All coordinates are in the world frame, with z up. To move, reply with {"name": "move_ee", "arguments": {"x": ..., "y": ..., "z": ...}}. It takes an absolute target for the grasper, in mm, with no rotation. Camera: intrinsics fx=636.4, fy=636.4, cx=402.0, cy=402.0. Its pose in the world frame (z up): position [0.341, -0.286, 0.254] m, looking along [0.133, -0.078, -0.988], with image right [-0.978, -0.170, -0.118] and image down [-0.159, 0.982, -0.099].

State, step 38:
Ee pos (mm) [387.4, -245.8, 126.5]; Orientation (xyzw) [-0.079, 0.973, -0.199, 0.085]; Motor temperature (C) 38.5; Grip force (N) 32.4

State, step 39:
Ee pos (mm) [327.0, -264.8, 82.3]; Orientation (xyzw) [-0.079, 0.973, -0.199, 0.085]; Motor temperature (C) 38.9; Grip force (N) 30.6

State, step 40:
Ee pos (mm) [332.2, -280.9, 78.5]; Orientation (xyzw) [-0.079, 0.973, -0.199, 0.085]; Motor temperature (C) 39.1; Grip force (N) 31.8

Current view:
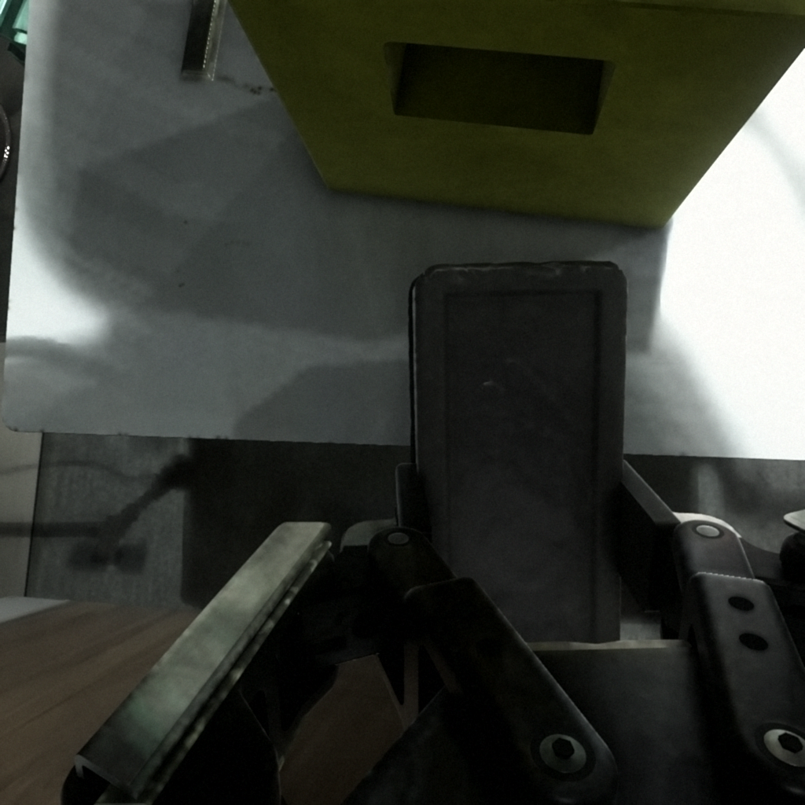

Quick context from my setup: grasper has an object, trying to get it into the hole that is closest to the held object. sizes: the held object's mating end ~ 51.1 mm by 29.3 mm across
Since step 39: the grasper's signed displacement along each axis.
[5.2, -16.1, -3.8]
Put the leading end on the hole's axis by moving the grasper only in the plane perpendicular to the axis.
{"name": "move_ee", "arguments": {"x": 342.3, "y": -280.9, "z": 91.2}}
